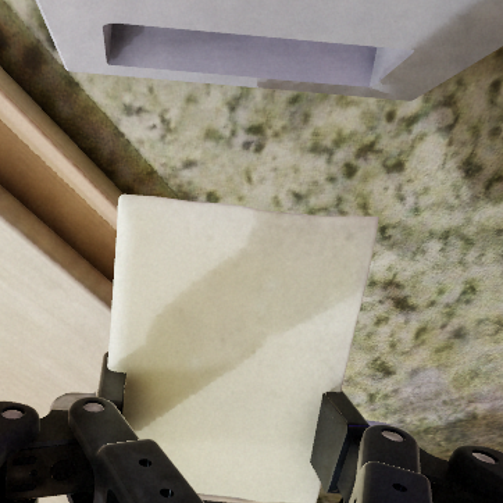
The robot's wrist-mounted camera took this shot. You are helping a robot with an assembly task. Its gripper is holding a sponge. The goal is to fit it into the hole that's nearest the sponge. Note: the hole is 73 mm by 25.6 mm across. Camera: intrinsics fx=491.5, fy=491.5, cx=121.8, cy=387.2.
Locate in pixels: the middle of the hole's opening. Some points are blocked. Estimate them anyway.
[247, 57]
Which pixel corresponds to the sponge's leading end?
[241, 208]
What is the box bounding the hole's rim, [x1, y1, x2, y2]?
[98, 21, 420, 87]
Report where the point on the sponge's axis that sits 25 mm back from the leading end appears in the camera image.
[229, 296]
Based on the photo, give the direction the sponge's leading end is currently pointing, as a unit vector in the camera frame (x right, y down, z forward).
[0.09, -0.96, -0.27]
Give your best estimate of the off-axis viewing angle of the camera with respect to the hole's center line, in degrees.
70 degrees
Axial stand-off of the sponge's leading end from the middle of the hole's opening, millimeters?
34.4 mm
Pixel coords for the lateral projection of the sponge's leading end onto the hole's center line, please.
[226, 202]
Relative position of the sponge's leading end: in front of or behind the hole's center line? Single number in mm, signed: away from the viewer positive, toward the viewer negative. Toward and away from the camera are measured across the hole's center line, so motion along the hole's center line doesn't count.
9.8
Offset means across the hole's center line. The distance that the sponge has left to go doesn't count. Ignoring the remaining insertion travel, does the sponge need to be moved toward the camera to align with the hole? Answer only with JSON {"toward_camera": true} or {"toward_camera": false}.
{"toward_camera": true}
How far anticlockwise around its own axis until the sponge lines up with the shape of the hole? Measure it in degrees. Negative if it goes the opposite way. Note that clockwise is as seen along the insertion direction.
1
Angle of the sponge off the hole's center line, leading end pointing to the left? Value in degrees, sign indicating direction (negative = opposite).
0
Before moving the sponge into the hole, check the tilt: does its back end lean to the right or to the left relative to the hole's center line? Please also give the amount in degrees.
0 degrees
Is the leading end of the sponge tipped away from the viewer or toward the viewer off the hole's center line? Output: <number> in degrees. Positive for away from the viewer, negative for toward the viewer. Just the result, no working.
-1
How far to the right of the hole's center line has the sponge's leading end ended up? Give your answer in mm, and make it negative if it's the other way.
4.3
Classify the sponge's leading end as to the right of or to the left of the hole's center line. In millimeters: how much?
right, 4.3 mm
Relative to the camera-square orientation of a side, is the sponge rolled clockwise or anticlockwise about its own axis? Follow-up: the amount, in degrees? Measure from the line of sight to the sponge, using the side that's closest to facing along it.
clockwise, 10 degrees
